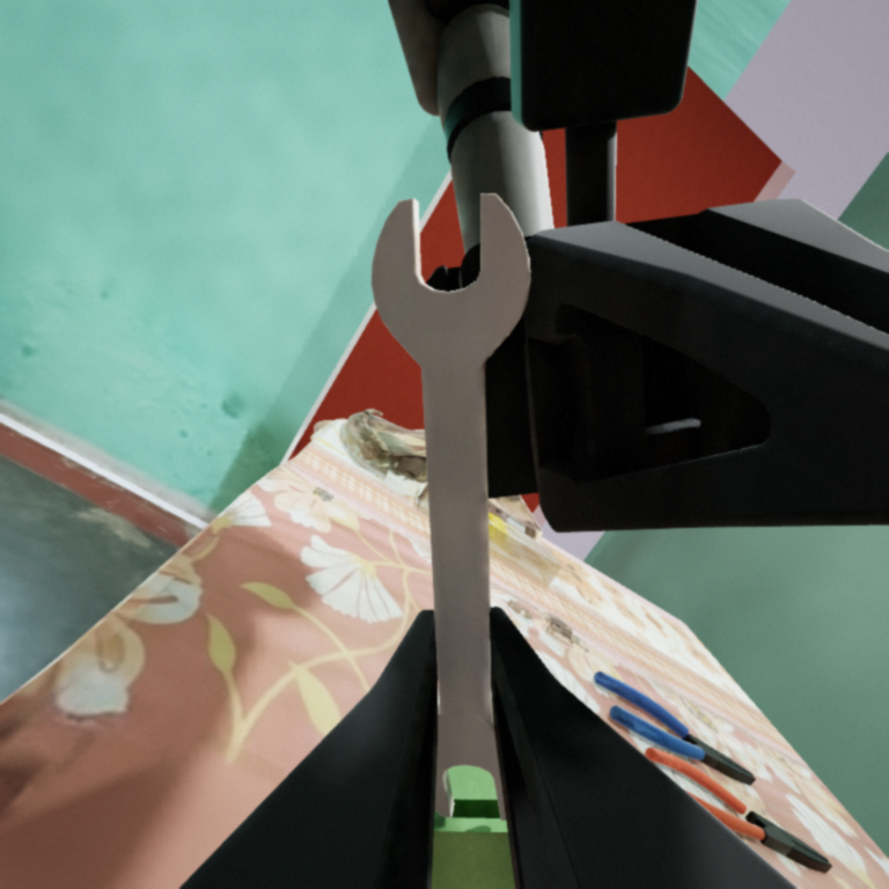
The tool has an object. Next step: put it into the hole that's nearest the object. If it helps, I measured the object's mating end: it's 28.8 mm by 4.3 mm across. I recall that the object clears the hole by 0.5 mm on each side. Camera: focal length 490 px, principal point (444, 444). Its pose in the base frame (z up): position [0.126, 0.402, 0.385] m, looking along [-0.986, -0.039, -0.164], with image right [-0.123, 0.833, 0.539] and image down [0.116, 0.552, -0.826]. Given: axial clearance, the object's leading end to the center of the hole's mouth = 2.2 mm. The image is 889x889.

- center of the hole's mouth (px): (507, 809)
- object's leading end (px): (470, 812)
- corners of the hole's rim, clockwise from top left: (448, 799), (563, 800), (568, 819), (448, 817)
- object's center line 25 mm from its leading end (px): (465, 729)
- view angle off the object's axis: 39°
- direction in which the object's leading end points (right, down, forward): [0.05, 0.97, 0.24]
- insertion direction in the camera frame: [-0.01, 0.99, 0.15]
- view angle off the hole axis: 45°
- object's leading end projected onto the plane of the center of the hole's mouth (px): (470, 820)
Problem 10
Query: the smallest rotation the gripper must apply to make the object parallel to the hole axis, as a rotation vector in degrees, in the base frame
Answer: [-3, -5, -3]
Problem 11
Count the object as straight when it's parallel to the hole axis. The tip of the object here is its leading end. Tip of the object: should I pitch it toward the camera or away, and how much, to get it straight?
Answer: Toward, 6°
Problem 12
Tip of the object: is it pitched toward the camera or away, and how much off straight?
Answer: Away, 6°
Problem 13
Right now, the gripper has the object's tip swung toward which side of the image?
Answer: Right
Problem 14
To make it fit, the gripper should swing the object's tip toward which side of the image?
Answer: Left
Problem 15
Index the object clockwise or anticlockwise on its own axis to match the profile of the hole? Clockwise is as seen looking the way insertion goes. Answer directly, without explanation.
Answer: anticlockwise
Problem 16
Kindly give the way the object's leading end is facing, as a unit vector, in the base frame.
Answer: [-0.13, 0.57, -0.81]
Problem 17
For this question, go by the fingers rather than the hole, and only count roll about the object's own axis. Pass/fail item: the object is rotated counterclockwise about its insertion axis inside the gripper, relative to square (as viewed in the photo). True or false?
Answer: False
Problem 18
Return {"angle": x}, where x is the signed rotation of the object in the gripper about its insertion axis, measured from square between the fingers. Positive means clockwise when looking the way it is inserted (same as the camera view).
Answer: {"angle": 11}
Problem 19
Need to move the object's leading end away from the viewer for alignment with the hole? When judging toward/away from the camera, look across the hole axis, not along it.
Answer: yes
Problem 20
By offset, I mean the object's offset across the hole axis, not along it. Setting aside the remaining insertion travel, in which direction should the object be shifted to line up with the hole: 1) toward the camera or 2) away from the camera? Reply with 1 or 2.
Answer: 2
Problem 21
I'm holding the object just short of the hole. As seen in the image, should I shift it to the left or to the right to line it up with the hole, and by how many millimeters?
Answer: To the right, 9 mm
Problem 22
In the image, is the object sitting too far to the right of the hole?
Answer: No
